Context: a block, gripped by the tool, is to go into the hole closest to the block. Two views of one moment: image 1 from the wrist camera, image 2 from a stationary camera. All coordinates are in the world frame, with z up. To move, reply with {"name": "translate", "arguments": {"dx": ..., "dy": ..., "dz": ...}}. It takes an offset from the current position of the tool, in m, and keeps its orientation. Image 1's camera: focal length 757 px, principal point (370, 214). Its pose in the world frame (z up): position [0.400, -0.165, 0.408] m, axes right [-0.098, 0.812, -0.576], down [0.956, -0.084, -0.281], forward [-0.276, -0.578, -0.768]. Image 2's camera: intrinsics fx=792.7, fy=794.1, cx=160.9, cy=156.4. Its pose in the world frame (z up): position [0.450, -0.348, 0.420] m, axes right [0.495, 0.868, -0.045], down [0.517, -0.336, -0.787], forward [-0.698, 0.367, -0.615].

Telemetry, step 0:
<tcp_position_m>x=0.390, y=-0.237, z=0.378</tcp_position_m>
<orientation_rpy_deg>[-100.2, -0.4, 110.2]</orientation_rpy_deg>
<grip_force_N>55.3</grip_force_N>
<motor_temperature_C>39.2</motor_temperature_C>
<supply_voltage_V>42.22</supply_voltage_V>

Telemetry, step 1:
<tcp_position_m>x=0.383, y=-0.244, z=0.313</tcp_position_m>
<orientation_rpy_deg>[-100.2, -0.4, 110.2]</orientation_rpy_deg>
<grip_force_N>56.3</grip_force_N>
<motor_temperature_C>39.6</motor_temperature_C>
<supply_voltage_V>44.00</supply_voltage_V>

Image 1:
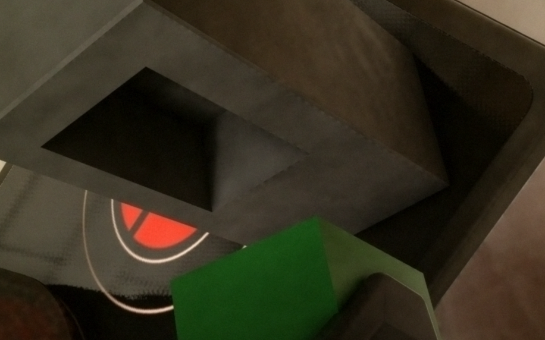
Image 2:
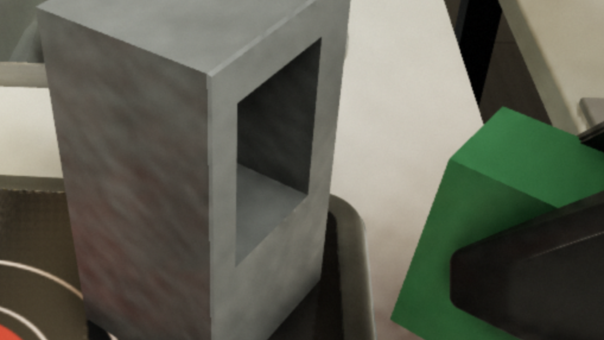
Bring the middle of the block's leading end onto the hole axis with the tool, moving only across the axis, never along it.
{"name": "translate", "arguments": {"dx": 0.005, "dy": -0.014, "dz": 0.011}}

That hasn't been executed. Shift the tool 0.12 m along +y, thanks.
{"name": "translate", "arguments": {"dx": 0.000, "dy": 0.120, "dz": 0.000}}

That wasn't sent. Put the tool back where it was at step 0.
{"name": "translate", "arguments": {"dx": 0.007, "dy": 0.007, "dz": 0.065}}
